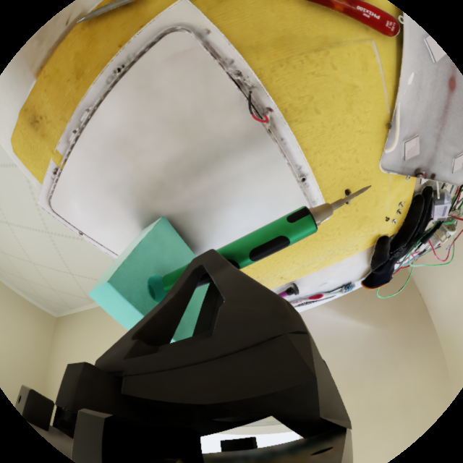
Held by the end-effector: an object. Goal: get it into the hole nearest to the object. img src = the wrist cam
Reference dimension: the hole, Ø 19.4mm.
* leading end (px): (169, 285)
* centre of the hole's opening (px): (159, 288)
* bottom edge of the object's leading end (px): (175, 297)
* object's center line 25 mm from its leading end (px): (200, 272)
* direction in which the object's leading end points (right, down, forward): [-0.87, 0.45, 0.22]
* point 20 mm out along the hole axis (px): (180, 279)
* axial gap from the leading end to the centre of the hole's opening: 4.7 mm
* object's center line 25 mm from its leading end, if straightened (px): (198, 274)

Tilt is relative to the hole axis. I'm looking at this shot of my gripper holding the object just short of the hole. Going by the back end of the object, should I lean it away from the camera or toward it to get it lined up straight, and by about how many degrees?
Toward the camera, 6°

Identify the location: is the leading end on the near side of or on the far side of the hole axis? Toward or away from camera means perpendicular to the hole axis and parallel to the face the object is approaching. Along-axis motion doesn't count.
far side

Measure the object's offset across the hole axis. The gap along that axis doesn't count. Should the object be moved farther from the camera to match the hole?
No

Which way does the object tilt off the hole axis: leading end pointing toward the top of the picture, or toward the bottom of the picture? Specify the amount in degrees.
1 deg down
